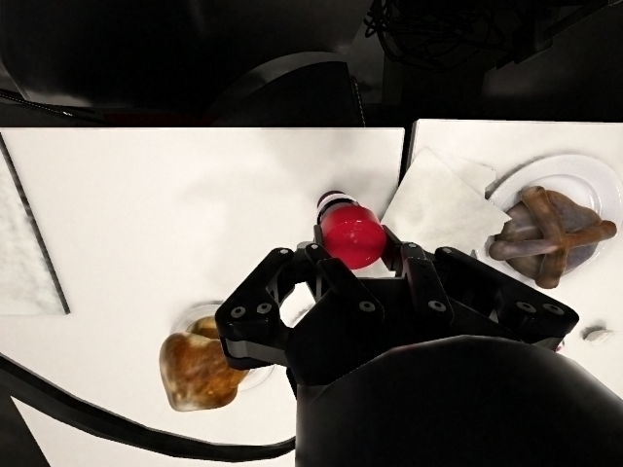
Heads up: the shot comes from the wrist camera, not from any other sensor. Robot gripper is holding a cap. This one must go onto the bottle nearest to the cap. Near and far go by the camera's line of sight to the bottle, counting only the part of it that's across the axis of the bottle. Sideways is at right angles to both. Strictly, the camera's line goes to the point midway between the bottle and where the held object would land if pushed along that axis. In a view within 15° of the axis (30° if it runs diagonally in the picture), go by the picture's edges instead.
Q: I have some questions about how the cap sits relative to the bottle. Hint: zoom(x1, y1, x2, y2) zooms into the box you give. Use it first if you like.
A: zoom(310, 170, 410, 270)
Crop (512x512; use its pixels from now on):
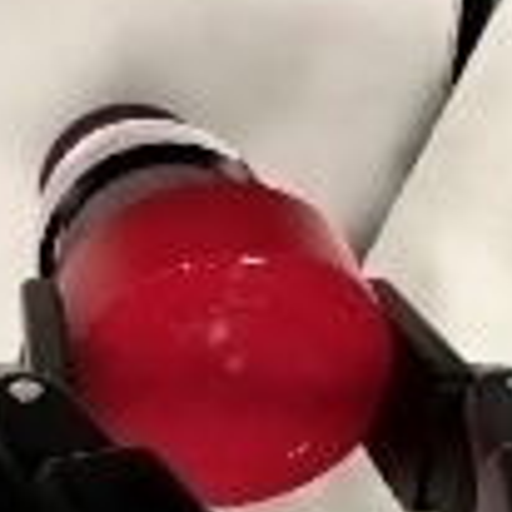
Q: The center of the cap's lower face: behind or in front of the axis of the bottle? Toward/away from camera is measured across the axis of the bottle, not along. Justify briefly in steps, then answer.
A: Leading end at [201, 314], bottle at [171, 282]
Gap along the axis ≈ 17.9 mm
Pushed straight on, it lands at [187, 287]
Its miss has a component of 11.3 px away from the viewer
Scale that way ≈ 5.4 px/mm
Offset = 11.3 / 5.4 = 2.1 mm
Answer: Behind
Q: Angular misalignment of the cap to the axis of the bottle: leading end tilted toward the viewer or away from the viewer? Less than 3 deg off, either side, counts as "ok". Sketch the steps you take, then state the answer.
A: Leading end at [201, 314]
20 mm back along its center line: [225, 395]
If it were straight, that would be at [221, 351]
The difference has a component of 44.9 px away from the viewer
At about 6.51 px/mm, that's 44.9 / 6.51 = 6.9 mm
Its tail end leans asin(6.9 / 20) = 20° that way, so its leading end points toward the viewer
Answer: Toward
